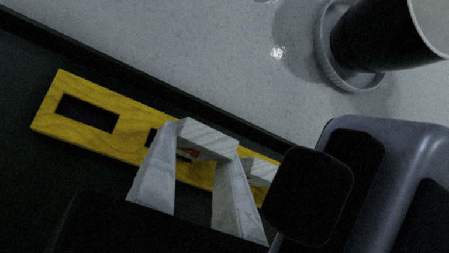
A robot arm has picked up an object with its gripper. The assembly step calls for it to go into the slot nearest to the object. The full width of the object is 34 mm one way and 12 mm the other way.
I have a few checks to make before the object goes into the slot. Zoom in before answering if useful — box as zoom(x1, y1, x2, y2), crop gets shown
zoom(120, 100, 230, 210)
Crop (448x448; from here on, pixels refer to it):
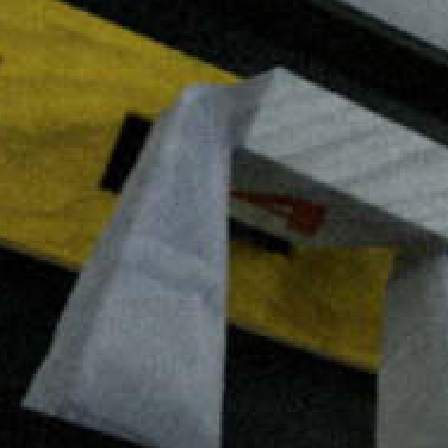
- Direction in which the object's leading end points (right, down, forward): [-0.46, 0.11, 0.88]
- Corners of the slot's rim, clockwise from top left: (127, 109), (315, 184), (290, 260), (97, 188)
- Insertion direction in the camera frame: [-0.45, 0.12, 0.88]

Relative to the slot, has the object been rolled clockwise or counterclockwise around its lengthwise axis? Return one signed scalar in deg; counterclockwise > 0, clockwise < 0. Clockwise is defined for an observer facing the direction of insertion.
-2
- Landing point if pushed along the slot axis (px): (227, 183)

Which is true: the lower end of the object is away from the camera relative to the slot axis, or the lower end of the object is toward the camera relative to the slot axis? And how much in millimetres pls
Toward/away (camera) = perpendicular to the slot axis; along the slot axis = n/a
2.9 mm away

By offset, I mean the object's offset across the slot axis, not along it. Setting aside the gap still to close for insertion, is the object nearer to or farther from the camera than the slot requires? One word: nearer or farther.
farther
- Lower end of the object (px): (234, 181)
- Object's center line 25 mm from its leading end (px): (287, 172)
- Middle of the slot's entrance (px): (211, 186)
